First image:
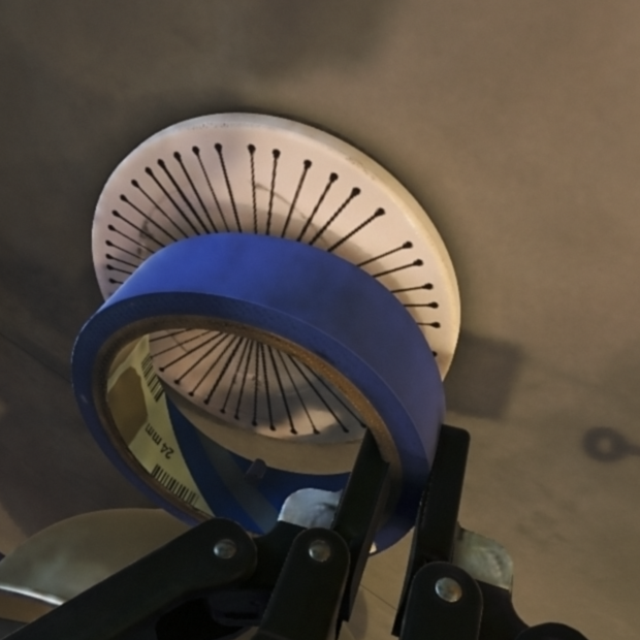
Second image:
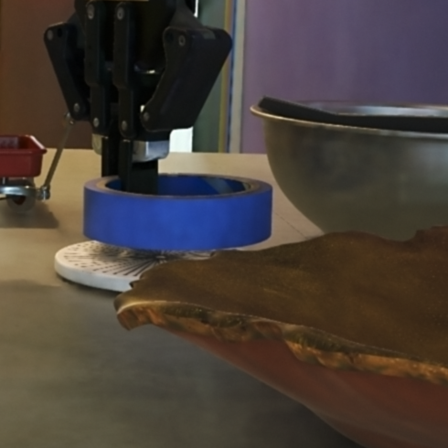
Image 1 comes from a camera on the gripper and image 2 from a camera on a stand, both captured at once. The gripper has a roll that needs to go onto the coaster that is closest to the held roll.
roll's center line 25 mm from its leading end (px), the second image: (178, 183)
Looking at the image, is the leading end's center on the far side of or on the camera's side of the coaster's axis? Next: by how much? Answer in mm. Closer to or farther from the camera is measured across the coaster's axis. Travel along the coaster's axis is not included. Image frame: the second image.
far side, 15.5 mm
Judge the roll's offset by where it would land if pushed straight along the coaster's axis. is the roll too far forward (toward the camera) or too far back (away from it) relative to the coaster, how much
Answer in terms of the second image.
too far back, 15.5 mm
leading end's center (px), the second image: (177, 232)
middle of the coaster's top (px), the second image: (161, 257)
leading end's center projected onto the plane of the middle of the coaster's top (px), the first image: (281, 360)
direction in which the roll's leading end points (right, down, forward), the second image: [-0.01, 1.00, 0.08]
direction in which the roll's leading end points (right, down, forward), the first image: [0.38, -0.63, 0.67]
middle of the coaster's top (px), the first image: (256, 312)
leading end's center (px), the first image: (269, 383)
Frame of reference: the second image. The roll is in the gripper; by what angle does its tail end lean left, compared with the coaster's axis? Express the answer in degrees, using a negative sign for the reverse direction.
1.7
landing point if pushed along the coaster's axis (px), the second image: (176, 251)
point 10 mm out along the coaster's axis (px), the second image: (162, 237)
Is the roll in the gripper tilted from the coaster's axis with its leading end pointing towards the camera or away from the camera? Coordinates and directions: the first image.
away
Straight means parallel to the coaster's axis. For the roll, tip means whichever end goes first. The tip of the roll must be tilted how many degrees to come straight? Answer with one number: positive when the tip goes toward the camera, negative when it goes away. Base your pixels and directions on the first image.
+1.7°
